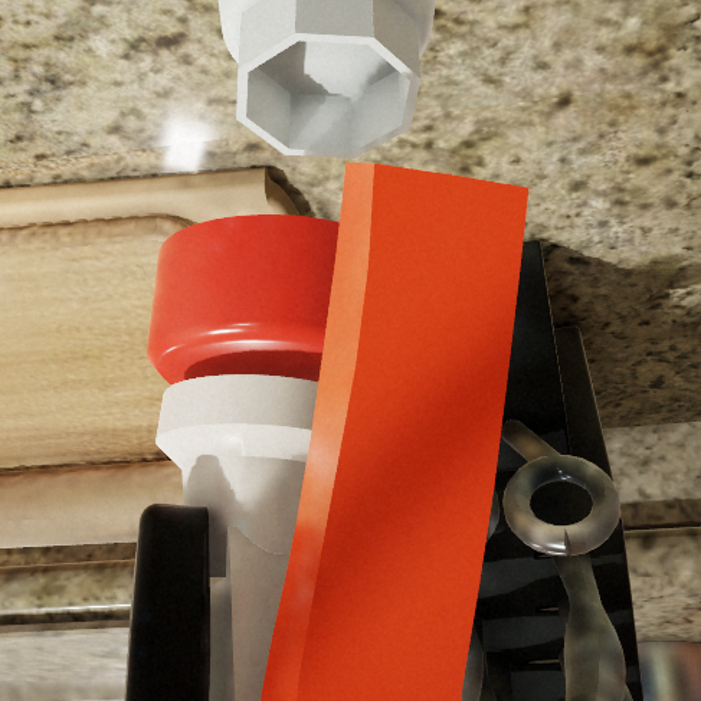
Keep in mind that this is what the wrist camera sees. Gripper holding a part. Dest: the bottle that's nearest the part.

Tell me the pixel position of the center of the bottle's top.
x=326, y=99

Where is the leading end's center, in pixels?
x=284, y=267

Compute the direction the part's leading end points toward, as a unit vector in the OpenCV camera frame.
[0.05, -0.88, 0.47]

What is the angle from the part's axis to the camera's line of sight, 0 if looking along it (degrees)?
68 degrees

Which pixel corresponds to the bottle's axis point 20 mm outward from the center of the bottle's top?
x=326, y=210

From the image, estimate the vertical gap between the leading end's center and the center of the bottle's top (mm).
27.1 mm

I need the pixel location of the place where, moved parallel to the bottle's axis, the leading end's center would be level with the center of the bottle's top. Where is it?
x=289, y=112

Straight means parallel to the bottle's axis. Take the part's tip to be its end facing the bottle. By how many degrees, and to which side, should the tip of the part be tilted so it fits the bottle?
2° to the left

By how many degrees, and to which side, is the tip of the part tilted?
2° to the right

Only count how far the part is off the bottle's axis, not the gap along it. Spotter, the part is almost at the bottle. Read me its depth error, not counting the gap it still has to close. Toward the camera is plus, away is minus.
-3.0 mm

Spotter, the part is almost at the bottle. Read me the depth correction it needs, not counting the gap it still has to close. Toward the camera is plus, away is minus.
+3.0 mm

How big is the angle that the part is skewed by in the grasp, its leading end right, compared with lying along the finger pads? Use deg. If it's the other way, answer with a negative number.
+1

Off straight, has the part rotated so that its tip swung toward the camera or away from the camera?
Toward the camera
